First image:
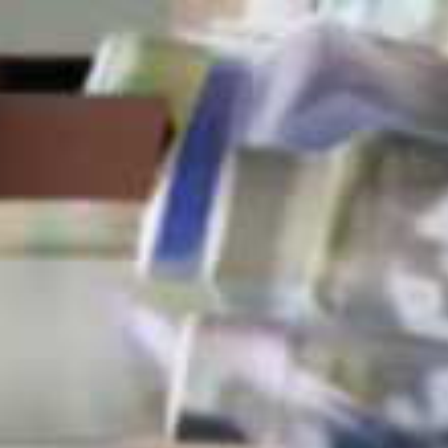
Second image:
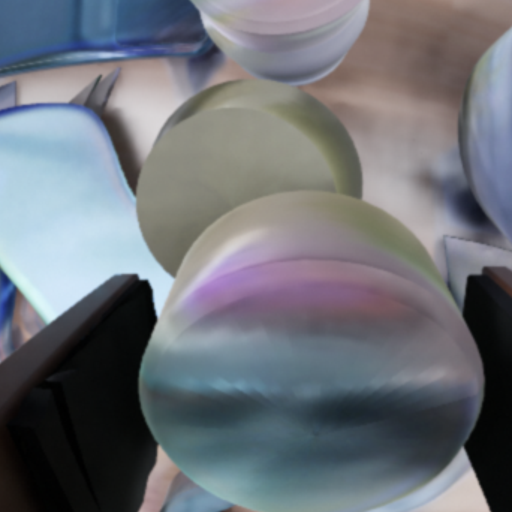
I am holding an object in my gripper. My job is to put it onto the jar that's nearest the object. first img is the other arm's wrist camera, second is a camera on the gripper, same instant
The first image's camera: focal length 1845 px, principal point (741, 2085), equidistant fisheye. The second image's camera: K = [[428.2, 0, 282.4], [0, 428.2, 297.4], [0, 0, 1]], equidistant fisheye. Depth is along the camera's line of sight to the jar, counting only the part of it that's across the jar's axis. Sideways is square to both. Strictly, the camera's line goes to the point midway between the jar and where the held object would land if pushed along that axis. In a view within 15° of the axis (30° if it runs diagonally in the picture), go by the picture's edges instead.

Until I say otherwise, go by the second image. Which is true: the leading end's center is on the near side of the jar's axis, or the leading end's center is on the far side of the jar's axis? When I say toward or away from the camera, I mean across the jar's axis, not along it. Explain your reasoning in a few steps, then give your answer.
The second image: leading end at (309, 330), jar at (234, 208)
The first image: leading end at (173, 131), jar at (219, 212)
Let g be the gap along the axis, d the offset away from the second image's camera, and s the offset to the right in the second image
s ≈ 17.8 mm
In the second image it looks 7.2 mm out along the axis: 0.23 g + 0.85 d - 0.47 s = 7.2
In the first image it looks 14.3 mm out along the axis: 0.99 g - 0.05 d + 0.09 s = 14.3
Solving: g = 13.6 mm, d = 14.6 mm
=> Far side
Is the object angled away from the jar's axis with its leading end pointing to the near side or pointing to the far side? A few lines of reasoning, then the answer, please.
If it were straight, the object would be seen about 26° from end-on
It's seen about 36° from end-on
Its tail end leans 36 - 26 = 10° to the far side, so its leading end points to the near side
=> Near side
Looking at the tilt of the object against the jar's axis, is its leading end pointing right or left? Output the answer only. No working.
Left
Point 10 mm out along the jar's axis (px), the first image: (176, 210)
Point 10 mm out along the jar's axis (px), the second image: (224, 218)
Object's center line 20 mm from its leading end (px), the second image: (311, 420)
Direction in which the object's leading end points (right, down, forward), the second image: [0.03, -0.53, 0.85]
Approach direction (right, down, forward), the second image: [0.04, -0.37, 0.93]
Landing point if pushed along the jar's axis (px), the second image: (308, 300)
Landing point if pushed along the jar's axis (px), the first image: (231, 134)
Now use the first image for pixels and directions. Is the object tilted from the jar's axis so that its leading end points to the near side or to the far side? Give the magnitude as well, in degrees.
Far side, 2°
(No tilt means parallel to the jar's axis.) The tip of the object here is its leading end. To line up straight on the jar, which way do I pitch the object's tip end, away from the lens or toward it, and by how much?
Toward the lens, 2°
